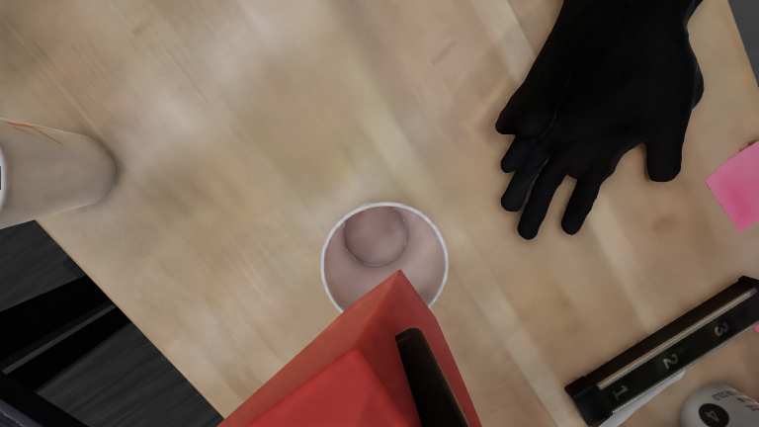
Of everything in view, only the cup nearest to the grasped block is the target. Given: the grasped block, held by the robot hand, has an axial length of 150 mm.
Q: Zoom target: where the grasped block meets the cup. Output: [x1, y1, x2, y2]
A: [190, 57, 560, 427]
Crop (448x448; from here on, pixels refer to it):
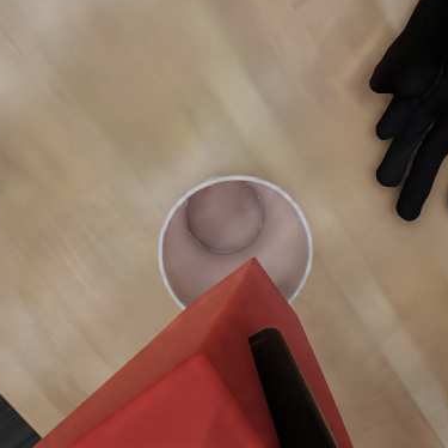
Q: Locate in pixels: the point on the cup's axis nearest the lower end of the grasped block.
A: (238, 261)
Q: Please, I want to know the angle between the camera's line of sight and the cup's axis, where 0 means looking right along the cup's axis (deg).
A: 21
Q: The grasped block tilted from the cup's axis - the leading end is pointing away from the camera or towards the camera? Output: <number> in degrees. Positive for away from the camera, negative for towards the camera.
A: 19
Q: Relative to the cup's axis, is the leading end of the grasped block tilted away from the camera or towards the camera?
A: Away
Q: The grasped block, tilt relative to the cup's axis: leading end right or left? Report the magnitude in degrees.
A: 6° right
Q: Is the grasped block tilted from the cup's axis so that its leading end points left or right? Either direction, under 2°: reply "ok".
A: Right
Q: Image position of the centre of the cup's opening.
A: (236, 254)
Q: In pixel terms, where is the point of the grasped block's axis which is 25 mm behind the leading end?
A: (242, 320)
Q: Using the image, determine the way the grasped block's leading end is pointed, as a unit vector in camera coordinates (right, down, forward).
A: [0.10, 0.13, 0.99]
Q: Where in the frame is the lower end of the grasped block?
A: (245, 308)
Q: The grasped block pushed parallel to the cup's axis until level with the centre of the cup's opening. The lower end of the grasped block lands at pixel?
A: (243, 299)
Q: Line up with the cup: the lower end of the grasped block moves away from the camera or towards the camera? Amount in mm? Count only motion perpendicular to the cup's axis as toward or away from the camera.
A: 24.2 mm towards
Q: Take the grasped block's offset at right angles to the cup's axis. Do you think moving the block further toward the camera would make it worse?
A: No
